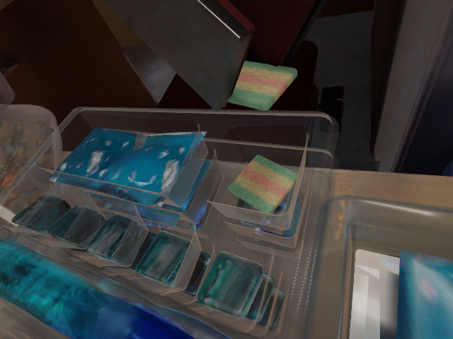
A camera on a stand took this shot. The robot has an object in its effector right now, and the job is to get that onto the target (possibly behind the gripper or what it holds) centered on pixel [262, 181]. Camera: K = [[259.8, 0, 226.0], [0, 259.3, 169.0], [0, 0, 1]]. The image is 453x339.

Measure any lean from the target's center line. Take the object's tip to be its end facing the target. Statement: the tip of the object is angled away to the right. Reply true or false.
false
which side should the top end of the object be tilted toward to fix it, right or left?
left
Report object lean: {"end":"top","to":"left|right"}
{"end":"top","to":"right"}
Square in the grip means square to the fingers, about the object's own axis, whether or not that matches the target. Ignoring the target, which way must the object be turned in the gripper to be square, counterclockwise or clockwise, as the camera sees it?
It must be turned clockwise in the gripper.
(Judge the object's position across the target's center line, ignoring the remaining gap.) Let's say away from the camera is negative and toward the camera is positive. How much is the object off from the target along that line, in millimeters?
-9.2 mm
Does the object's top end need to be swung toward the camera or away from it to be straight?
The top end needs to be swung toward the camera.
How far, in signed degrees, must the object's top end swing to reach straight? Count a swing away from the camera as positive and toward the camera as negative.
-6°
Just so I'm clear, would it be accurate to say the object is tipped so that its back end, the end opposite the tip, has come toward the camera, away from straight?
No
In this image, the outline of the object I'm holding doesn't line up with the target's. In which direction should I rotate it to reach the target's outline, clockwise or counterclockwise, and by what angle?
Clockwise, 11°.
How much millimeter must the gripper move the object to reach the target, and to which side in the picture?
5.9 mm to the left
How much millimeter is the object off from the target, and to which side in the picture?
5.9 mm to the right
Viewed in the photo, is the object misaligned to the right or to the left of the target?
Right
